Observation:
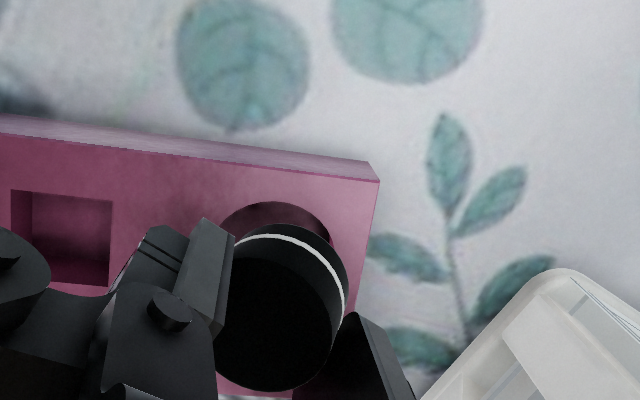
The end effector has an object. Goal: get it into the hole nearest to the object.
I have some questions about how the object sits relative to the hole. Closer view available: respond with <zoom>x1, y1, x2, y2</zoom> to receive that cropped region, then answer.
<zoom>110, 90, 420, 400</zoom>
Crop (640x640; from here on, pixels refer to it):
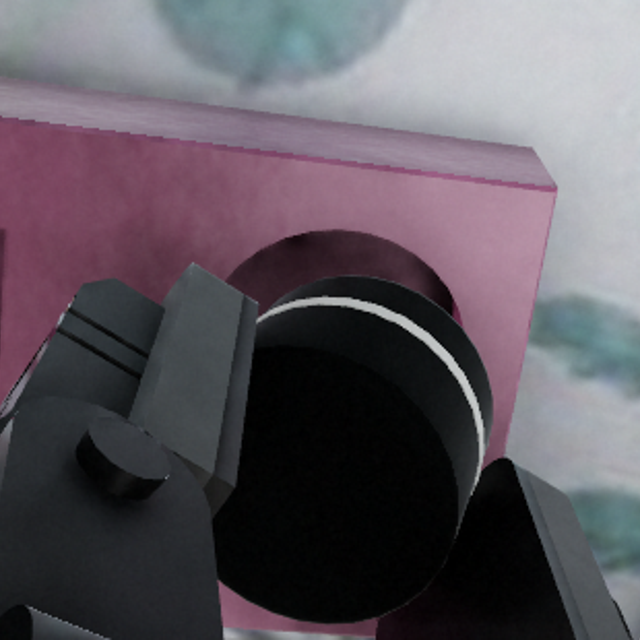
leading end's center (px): [369, 391]
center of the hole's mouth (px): [333, 355]
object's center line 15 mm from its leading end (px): [323, 462]
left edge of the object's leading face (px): [248, 382]
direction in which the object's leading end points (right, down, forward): [0.23, -0.32, 0.92]
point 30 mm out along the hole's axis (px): [339, 504]
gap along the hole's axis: 7.4 mm
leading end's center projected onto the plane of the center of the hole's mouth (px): [366, 360]
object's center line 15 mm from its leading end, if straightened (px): [376, 465]
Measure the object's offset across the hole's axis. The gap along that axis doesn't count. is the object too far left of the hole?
no
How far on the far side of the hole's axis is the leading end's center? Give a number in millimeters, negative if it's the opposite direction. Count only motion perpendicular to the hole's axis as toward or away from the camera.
+0.9
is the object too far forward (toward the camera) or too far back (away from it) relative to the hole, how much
too far back, 0.9 mm
